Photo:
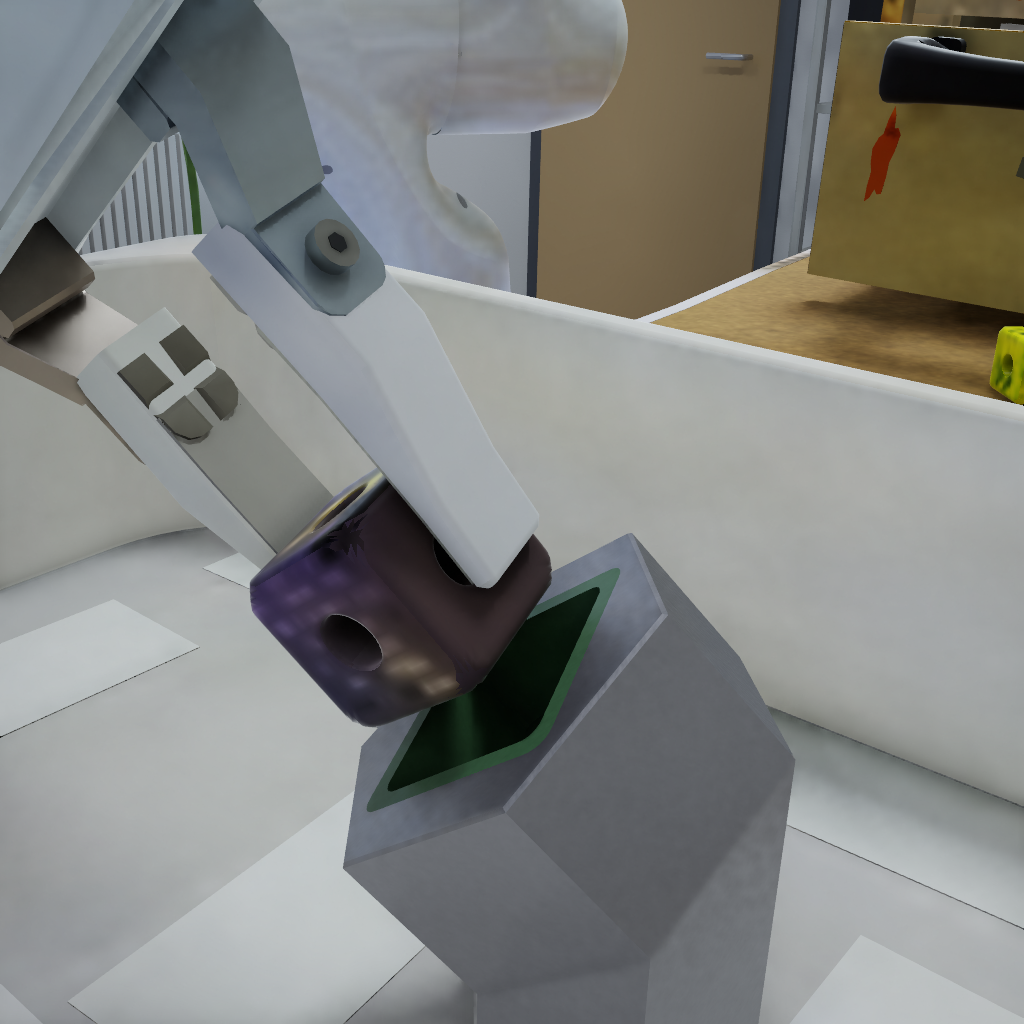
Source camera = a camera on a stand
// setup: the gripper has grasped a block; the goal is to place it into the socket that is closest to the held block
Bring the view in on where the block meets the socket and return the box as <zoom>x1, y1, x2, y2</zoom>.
<zoom>280, 450, 720, 890</zoom>
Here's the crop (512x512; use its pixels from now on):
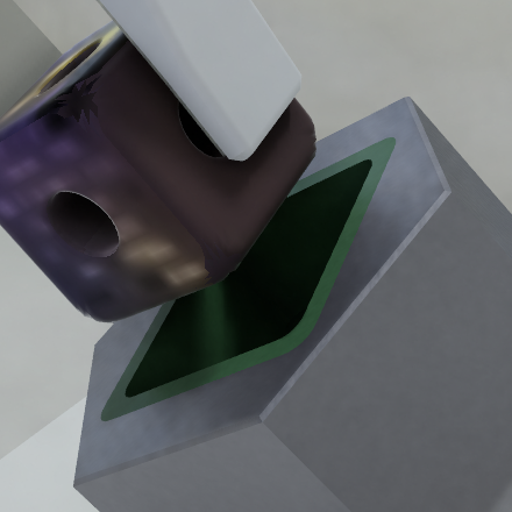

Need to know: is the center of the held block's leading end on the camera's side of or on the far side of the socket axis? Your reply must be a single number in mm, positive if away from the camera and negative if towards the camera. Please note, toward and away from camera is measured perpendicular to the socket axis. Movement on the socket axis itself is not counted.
5.3

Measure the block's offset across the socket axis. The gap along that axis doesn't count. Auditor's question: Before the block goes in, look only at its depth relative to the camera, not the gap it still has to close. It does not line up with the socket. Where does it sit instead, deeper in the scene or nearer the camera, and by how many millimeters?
Deeper in the scene, 5.3 mm

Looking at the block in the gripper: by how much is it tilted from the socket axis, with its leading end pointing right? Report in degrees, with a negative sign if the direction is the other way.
-3

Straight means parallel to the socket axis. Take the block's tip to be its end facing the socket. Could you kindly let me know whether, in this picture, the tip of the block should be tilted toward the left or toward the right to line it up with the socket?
The tip should be tilted toward the right.

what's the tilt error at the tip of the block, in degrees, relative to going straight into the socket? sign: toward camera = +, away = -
+3°

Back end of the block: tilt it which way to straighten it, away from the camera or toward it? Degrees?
Toward the camera, 3°

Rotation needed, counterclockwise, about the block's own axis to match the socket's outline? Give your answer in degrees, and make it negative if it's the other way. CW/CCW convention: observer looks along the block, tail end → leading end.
5

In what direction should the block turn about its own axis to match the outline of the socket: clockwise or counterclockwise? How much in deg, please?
Counterclockwise, 5°

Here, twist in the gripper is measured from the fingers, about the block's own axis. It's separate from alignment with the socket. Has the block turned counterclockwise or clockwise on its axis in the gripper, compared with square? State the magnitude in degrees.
Counterclockwise, 1°
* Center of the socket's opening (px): (249, 276)
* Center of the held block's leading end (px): (214, 237)
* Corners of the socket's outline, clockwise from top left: (213, 232), (377, 153), (295, 332), (118, 402)
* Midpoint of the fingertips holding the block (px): (192, 161)
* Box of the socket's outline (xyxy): [118, 153, 377, 402]
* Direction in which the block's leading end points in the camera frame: [0.62, 0.76, 0.21]
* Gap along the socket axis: 6.5 mm
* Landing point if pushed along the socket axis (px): (242, 266)
